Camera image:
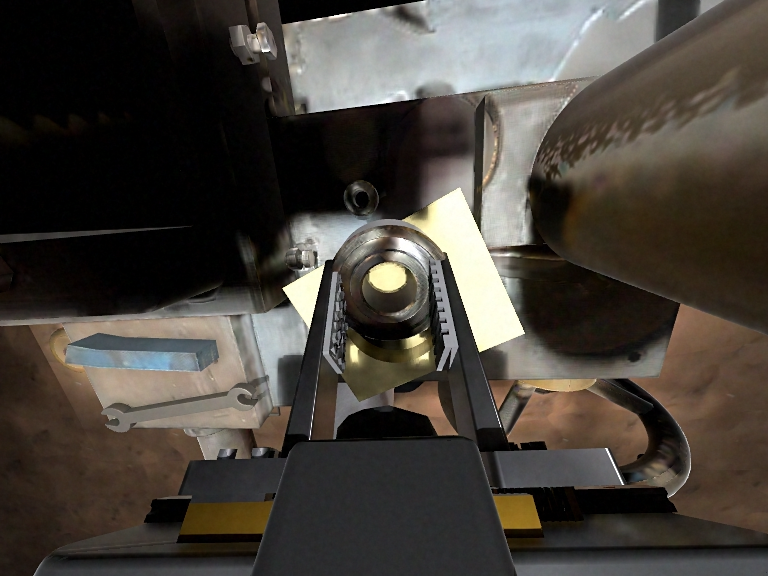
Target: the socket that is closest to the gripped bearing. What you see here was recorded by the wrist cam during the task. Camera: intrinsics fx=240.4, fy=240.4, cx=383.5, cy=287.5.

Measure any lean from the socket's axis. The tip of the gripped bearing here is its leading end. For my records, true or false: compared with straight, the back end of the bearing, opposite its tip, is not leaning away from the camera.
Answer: False
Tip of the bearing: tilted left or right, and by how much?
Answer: Left by 5°
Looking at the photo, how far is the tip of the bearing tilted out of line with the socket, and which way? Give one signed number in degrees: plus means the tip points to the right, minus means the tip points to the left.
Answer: -5°
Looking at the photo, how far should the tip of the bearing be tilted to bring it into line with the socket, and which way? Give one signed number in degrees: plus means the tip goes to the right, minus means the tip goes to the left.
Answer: 5°
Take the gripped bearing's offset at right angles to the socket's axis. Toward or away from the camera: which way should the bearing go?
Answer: Away from the camera
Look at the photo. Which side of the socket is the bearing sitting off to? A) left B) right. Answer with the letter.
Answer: A
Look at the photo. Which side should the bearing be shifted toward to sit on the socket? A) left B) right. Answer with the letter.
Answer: B
